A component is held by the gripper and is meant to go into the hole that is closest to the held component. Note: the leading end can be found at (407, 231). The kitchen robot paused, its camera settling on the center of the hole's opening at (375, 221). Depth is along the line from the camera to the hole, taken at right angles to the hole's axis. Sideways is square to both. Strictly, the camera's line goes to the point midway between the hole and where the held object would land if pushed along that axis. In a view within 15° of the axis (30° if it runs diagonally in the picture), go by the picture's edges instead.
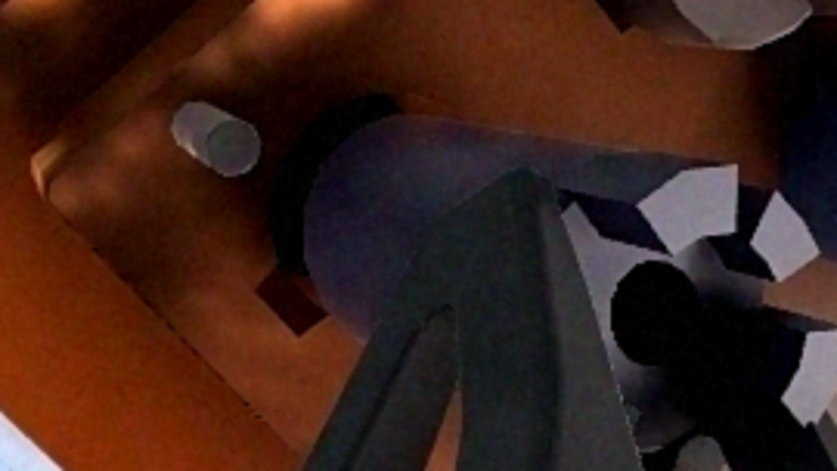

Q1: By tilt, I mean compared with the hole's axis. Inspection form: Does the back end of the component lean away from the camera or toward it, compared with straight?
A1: The back end leans 9° away from the camera.

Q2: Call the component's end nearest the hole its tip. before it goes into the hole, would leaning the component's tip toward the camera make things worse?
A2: yes

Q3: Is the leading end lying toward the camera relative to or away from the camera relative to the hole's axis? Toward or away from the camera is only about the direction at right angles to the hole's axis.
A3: Away

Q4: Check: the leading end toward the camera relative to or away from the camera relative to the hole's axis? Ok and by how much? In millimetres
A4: Away, 2 mm

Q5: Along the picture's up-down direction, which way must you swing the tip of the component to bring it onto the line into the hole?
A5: Upward

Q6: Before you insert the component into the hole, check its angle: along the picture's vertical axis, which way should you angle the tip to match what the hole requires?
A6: Up
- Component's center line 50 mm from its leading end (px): (641, 305)
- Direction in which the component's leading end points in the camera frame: [-0.49, -0.14, 0.86]
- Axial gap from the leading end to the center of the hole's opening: 5 mm
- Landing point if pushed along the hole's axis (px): (395, 225)
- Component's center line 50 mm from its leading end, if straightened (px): (554, 313)
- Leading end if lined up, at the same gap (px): (386, 228)
